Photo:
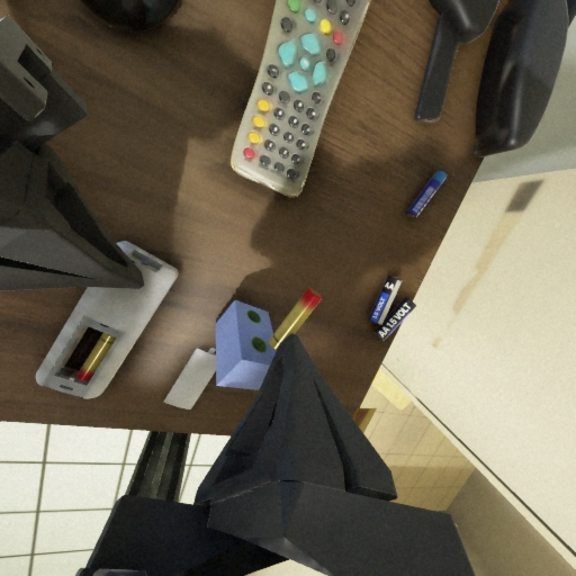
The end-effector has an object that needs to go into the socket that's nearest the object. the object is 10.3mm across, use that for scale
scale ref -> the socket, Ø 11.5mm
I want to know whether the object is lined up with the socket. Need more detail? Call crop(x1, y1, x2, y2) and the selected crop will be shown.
crop(230, 290, 350, 410)
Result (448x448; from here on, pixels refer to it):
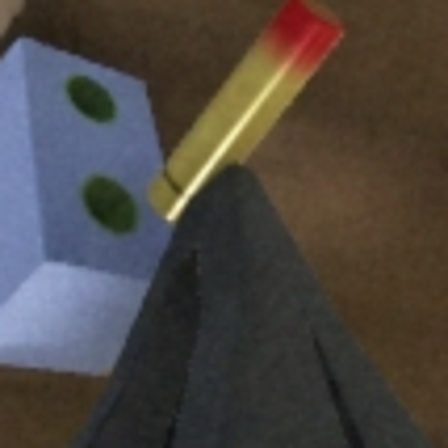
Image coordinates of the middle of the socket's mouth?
(110, 204)
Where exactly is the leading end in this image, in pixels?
(168, 209)
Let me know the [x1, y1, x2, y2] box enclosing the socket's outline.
[84, 177, 136, 231]
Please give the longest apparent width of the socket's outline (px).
63 px
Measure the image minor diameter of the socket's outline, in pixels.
40 px
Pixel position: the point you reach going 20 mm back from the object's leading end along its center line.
(233, 123)
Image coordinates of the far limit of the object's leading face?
(178, 199)
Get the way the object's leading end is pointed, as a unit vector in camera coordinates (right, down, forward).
[-0.56, 0.78, 0.27]
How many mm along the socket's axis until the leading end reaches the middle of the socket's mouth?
11.2 mm
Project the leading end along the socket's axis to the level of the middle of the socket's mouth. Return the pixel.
(131, 246)
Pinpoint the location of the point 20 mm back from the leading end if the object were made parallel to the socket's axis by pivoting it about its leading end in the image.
(241, 138)
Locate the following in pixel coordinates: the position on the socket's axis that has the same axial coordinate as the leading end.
(146, 167)
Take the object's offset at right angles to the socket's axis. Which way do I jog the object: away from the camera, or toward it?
away
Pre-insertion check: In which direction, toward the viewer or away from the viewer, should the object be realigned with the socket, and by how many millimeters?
Away from the viewer, 3.7 mm
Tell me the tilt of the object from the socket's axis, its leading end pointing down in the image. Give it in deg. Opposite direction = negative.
7
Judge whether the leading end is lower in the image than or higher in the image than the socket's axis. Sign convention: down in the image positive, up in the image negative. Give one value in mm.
7.9
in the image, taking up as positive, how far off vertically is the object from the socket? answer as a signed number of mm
-7.9 mm
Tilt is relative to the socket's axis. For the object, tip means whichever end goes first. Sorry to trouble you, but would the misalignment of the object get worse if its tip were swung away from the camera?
No
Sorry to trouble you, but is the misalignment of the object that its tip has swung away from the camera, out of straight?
No
